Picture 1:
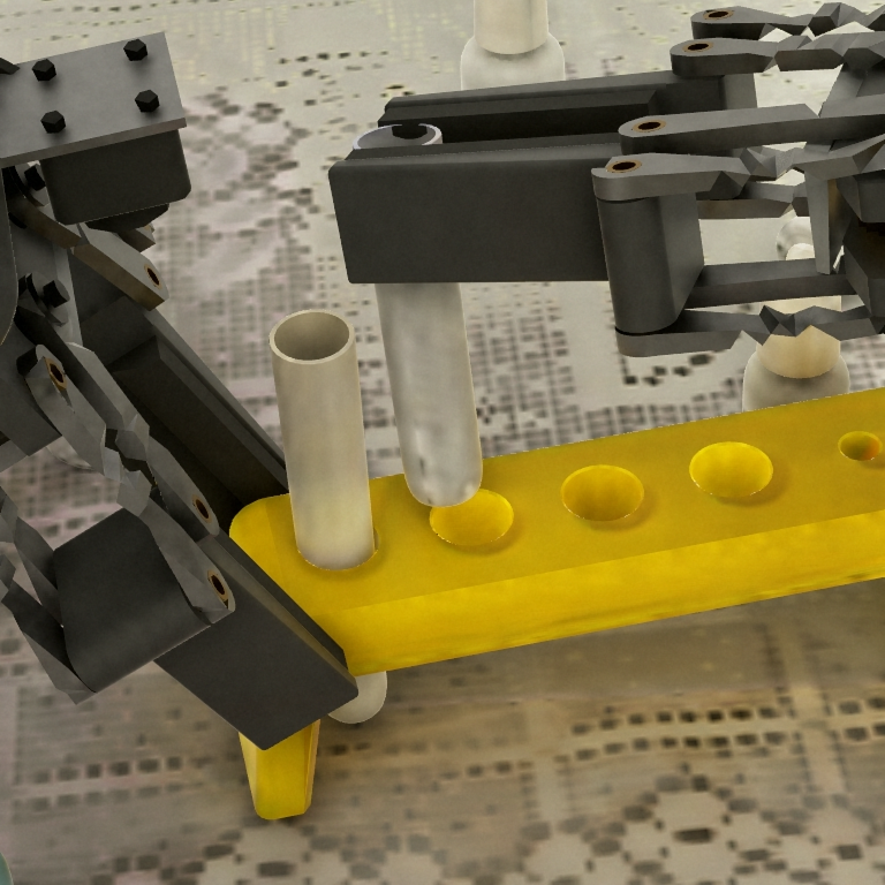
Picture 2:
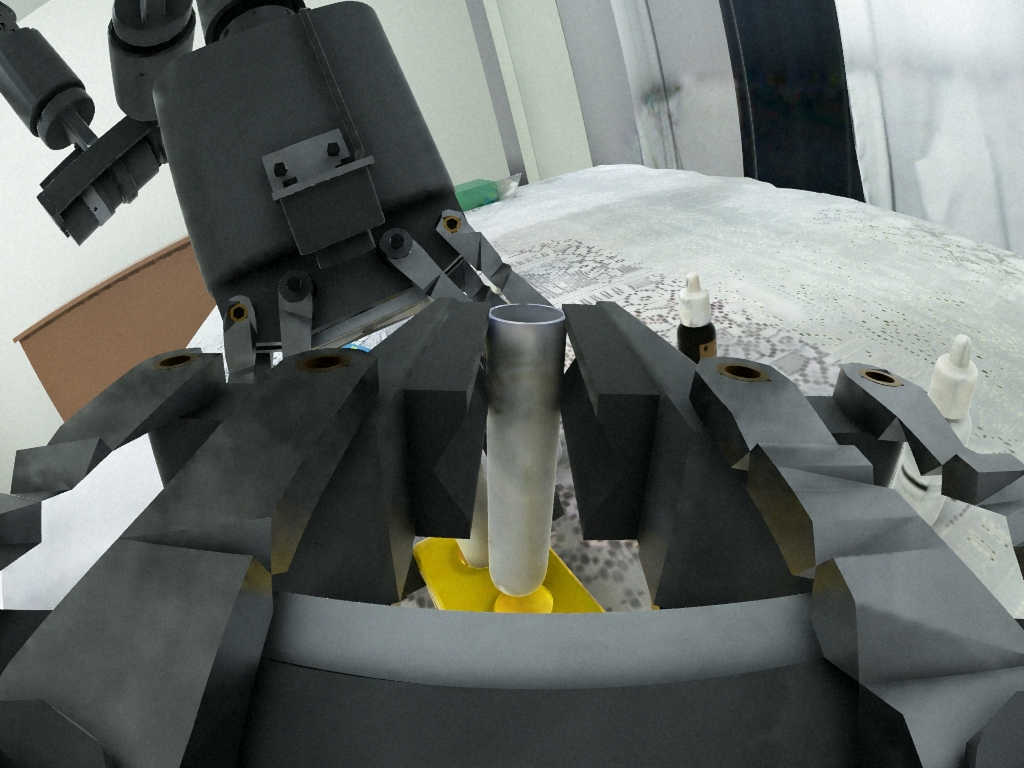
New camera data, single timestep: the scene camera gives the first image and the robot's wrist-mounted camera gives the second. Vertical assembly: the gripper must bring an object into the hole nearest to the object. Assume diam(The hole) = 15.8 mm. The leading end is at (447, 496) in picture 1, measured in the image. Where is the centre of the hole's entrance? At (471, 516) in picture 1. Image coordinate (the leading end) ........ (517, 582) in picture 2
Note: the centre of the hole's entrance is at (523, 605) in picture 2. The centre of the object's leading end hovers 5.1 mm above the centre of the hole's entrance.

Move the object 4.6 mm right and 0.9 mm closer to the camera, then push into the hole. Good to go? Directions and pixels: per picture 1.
No. Swing the object's back end 4 degrees right and 16 degrees closer to the camera, pivoting on its leading end. Then make that move, and slide it straight in.

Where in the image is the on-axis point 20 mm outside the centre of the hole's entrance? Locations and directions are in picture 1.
(467, 442)

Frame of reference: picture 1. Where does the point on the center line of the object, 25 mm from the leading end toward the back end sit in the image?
(431, 383)

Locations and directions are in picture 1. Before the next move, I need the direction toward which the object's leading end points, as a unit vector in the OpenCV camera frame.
[0.13, 0.90, 0.42]

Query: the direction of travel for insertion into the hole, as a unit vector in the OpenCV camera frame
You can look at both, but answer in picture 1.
[0.05, 0.75, 0.66]

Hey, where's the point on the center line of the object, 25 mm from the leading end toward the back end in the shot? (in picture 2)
(520, 513)

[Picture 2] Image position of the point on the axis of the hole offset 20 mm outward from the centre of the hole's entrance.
(506, 564)

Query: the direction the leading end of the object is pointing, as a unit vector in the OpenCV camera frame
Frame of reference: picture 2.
[-0.02, 0.92, 0.39]

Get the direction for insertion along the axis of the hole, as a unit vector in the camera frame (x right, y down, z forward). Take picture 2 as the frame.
[0.23, 0.83, 0.51]

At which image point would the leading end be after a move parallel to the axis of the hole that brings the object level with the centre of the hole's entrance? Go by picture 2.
(521, 592)

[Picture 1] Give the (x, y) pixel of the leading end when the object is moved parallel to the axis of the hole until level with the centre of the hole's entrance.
(448, 514)
